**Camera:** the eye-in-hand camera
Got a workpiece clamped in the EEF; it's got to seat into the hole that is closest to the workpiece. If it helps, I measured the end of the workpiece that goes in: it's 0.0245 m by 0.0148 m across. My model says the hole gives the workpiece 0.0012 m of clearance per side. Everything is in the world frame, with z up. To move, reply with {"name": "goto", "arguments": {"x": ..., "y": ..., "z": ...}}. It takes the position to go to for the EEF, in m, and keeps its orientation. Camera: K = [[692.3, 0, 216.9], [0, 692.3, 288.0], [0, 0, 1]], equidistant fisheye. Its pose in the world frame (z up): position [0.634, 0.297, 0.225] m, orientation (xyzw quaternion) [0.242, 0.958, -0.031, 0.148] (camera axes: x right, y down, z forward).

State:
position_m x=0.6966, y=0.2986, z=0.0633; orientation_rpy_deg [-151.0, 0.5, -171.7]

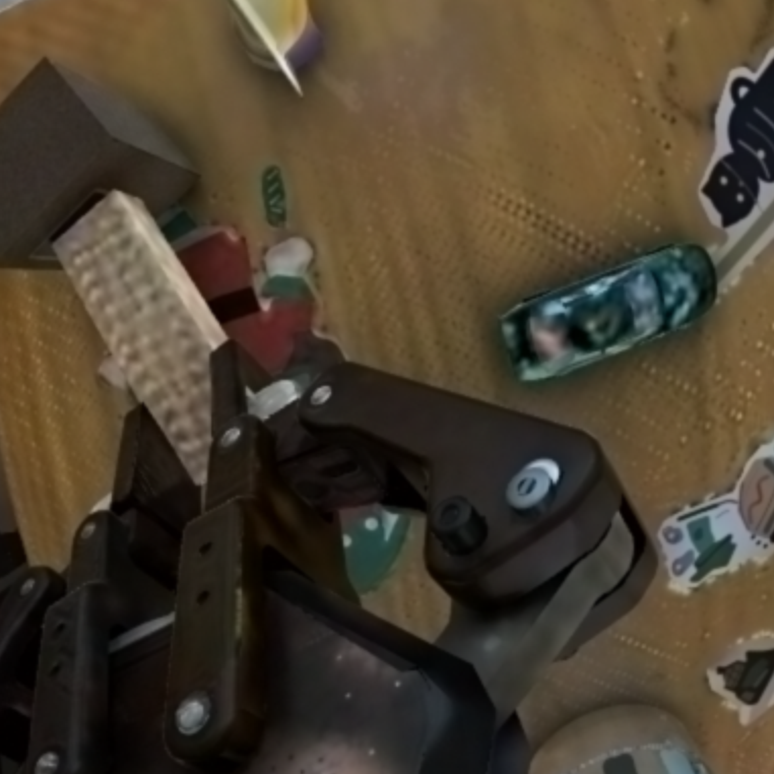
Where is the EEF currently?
x=0.6966, y=0.2986, z=0.0633
